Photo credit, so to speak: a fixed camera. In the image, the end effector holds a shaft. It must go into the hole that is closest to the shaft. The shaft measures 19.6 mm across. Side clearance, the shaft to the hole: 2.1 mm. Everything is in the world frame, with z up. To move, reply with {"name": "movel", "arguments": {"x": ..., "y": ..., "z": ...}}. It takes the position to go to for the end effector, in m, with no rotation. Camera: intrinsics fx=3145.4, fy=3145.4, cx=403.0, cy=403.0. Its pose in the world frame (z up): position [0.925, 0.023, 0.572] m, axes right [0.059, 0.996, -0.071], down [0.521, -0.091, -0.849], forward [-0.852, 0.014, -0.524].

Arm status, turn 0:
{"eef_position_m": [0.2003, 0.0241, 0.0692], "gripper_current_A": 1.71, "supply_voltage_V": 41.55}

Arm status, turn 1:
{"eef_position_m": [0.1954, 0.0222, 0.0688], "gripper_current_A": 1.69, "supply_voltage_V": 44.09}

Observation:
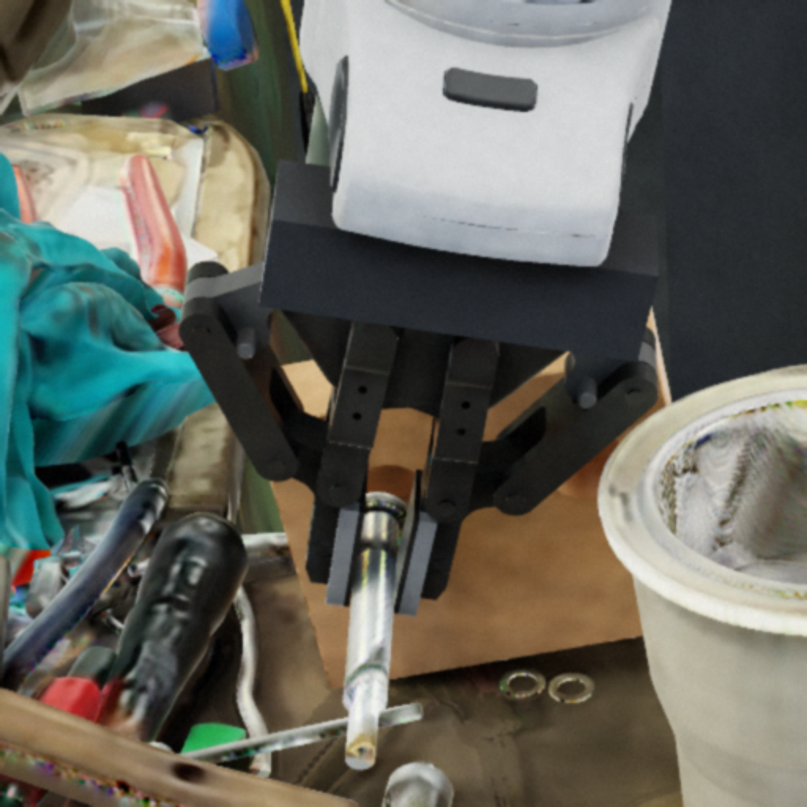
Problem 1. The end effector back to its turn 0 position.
{"name": "movel", "arguments": {"x": 0.2003, "y": 0.0241, "z": 0.0692}}
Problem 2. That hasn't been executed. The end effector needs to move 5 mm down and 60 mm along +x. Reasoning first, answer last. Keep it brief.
Now at [0.1954, 0.0222, 0.0688]
Move by [0.0600, 0.0000, -0.0050]
x: 0.1954 + 0.0600 = 0.2554
y: 0.0222 + 0.0000 = 0.0222
z: 0.0688 - 0.0050 = 0.0638
So: {"name": "movel", "arguments": {"x": 0.2554, "y": 0.0222, "z": 0.0638}}
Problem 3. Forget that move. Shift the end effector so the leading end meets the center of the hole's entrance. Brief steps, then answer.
Now at [0.1954, 0.0222, 0.0688]
Move by [-0.0098, 0.0036, -0.0012]
x: 0.1954 - 0.0098 = 0.1856
y: 0.0222 + 0.0036 = 0.0258
z: 0.0688 - 0.0012 = 0.0676
So: {"name": "movel", "arguments": {"x": 0.1856, "y": 0.0258, "z": 0.0676}}
